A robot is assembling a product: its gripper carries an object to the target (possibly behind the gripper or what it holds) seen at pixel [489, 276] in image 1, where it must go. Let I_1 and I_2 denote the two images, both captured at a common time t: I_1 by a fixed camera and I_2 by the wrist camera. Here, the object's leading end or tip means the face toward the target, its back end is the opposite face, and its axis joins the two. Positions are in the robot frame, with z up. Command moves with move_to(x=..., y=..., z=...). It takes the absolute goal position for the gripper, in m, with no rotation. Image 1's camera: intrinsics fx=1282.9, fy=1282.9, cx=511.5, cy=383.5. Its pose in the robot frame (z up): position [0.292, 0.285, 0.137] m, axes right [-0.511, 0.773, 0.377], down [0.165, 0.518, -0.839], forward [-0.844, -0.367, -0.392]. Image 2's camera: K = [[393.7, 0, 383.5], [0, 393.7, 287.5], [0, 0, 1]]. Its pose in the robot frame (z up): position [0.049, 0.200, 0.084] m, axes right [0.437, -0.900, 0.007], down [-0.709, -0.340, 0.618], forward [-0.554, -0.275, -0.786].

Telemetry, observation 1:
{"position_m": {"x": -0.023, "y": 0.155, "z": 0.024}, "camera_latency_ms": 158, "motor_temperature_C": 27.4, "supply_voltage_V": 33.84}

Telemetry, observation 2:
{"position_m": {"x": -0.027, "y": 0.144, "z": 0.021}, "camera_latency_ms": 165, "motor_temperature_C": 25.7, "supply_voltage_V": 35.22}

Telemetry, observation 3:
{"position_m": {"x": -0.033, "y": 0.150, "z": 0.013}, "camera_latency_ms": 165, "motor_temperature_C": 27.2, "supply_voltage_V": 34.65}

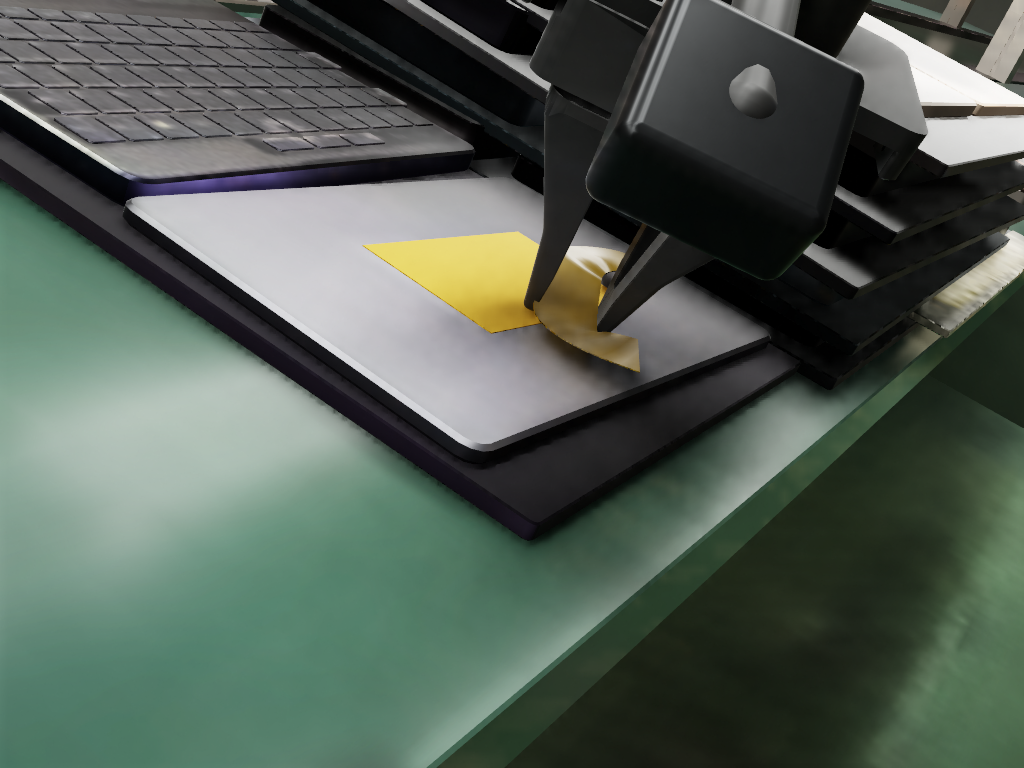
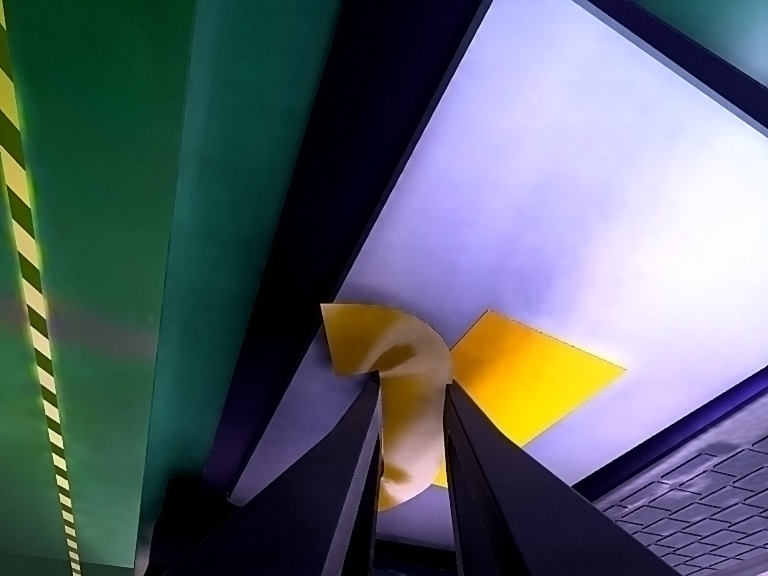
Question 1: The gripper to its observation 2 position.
move_to(x=-0.027, y=0.144, z=0.021)
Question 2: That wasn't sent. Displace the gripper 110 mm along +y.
move_to(x=-0.033, y=0.260, z=0.013)
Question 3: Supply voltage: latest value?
34.65 V
